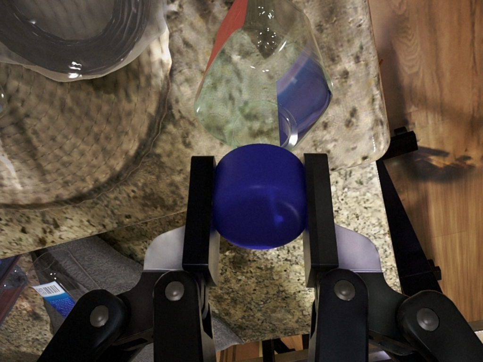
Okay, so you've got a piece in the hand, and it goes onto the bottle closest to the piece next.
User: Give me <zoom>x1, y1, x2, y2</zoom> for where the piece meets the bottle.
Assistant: <zoom>140, 30, 360, 250</zoom>
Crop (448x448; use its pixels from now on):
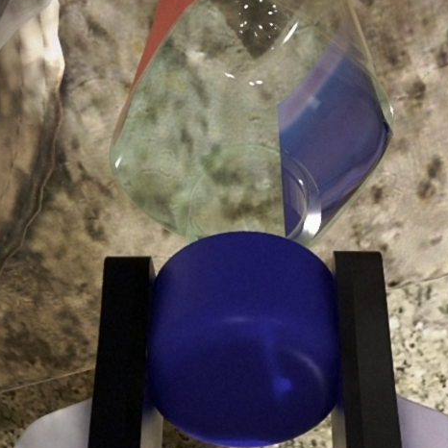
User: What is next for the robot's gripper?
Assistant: Tilt the piece's rear end 6° to the near side, pivoting on its leading end. Shift the piece 7 mm to the far side. Then guide it straight on.
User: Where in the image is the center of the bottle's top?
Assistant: [246, 247]
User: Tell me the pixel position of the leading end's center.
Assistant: [244, 304]
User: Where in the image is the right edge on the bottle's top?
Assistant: [310, 247]
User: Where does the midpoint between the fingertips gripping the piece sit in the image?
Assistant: [244, 281]
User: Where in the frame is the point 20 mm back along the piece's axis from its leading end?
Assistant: [243, 396]
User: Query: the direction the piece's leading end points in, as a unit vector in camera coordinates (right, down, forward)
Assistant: [0.04, -0.68, 0.73]
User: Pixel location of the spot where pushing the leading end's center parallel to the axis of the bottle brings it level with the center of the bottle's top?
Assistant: [245, 215]
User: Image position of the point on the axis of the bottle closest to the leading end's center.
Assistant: [245, 338]
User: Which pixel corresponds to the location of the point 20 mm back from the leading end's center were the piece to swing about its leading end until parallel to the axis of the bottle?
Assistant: [243, 386]
